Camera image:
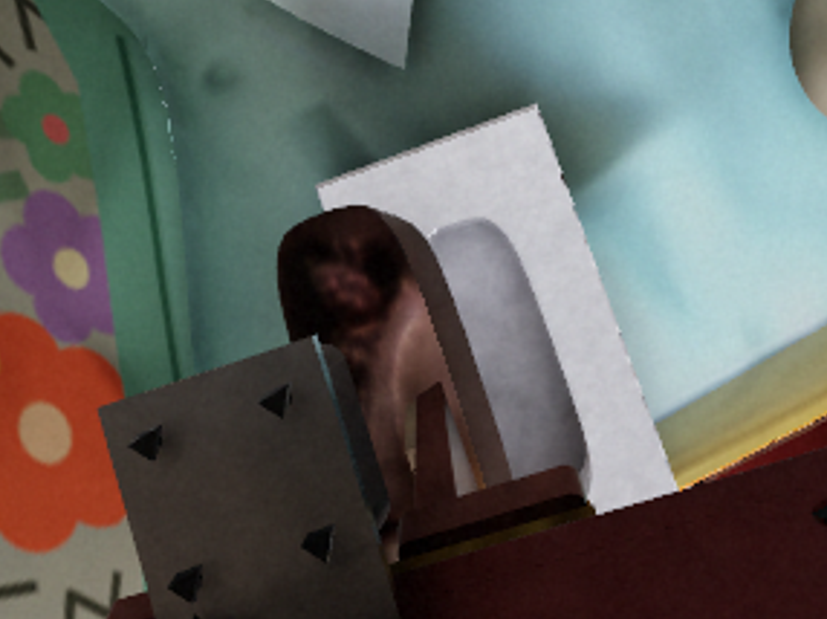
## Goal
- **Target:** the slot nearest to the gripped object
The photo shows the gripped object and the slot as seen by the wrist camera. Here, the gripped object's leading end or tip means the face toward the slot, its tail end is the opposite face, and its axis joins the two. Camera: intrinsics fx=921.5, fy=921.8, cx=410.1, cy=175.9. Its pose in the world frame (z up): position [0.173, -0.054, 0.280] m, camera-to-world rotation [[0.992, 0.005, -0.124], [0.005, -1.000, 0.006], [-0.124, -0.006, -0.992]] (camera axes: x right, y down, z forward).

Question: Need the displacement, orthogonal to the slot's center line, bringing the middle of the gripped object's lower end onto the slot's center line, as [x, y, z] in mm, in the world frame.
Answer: [17.9, -1.8, 0.0]
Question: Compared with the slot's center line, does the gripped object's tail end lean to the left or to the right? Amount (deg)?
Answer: Left, 4°
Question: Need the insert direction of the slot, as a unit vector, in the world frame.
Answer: [0.00, 0.00, -1.00]
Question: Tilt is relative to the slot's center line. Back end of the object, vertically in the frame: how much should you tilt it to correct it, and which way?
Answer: 6°, down
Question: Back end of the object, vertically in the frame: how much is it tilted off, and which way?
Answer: 6°, up
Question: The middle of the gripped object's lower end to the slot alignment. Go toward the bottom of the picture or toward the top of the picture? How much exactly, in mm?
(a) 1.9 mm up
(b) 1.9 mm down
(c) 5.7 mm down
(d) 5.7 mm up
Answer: b
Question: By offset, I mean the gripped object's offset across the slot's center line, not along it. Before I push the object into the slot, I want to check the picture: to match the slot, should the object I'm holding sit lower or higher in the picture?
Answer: lower
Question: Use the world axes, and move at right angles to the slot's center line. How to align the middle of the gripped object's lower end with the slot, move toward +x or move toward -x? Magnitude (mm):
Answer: +x, 17.9 mm
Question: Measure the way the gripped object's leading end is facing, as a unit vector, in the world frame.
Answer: [0.08, -0.11, -0.99]
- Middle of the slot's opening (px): [503, 367]
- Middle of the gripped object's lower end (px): [421, 389]
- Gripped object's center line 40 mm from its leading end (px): [380, 412]
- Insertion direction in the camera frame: [0.12, 0.01, 0.99]
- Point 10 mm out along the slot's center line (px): [502, 375]
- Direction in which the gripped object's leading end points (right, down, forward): [0.20, 0.11, 0.97]
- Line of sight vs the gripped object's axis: 13°
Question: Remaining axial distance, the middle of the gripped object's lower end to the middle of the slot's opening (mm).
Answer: Hard to tell when looking along the axis: about 31 to 57 mm. A side view would help.
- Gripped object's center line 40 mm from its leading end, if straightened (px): [396, 437]
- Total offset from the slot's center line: 18.0 mm
